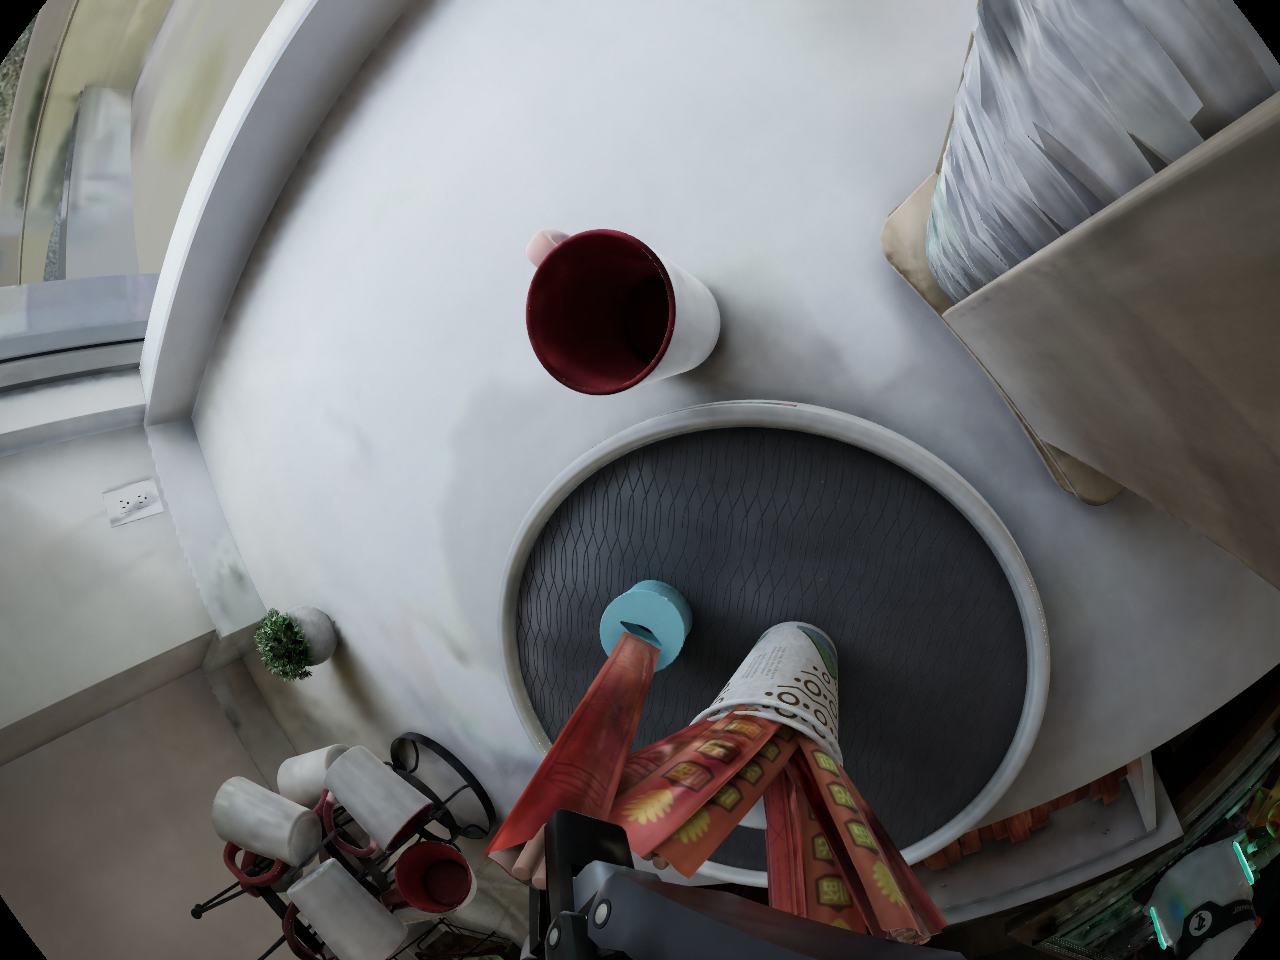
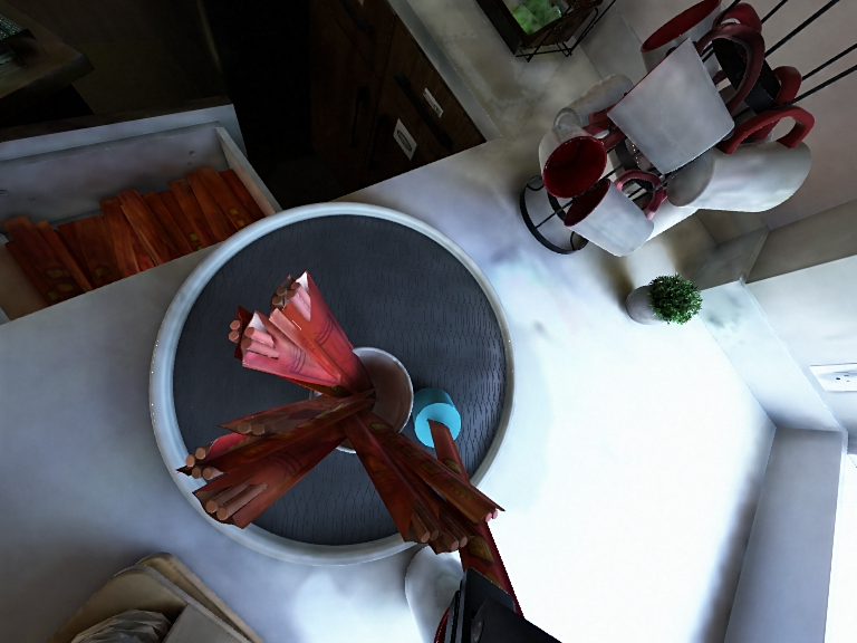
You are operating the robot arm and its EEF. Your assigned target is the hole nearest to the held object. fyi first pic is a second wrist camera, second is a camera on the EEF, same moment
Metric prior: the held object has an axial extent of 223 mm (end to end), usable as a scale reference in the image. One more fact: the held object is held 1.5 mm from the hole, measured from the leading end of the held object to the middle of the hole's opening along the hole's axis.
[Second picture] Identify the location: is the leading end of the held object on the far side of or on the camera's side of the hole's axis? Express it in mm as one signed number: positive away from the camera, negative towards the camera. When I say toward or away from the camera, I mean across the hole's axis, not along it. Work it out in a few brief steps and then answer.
The second picture: leading end at [437, 422], hole at [438, 425]
The first picture: leading end at [642, 640], hole at [641, 632]
Let g be the gap along the axis, d the offset away from the second picture's camera, and s the offset to the right in the second picture
s ≈ 0.3 mm
In the second picture it looks -3.5 mm out along the axis: 0.46 g + 0.89 d = -3.5
In the first picture it looks 3.3 mm out along the axis: 0.23 g - 0.6 d + 0.77 s = 3.3
Solving: g = 1.3 mm, d = -4.6 mm
So: -4.6

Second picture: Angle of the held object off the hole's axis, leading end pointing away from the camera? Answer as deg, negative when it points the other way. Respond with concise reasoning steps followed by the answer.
If it were straight, the held object would be seen about 27° from end-on
It's seen about 22° from end-on
Its tail end leans 27 - 22 = 5° towards the camera, so its leading end points away from the camera
So: 5
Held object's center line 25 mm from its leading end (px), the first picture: [637, 651]
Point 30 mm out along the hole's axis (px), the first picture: [634, 642]
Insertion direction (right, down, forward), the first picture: [0.15, 0.11, 0.98]
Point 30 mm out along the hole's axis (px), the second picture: [442, 438]
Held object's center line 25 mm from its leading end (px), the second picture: [440, 431]
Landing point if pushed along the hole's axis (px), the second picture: [437, 421]
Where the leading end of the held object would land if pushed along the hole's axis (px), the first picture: [643, 639]

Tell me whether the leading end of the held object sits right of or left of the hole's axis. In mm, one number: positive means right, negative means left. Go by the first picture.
0.9
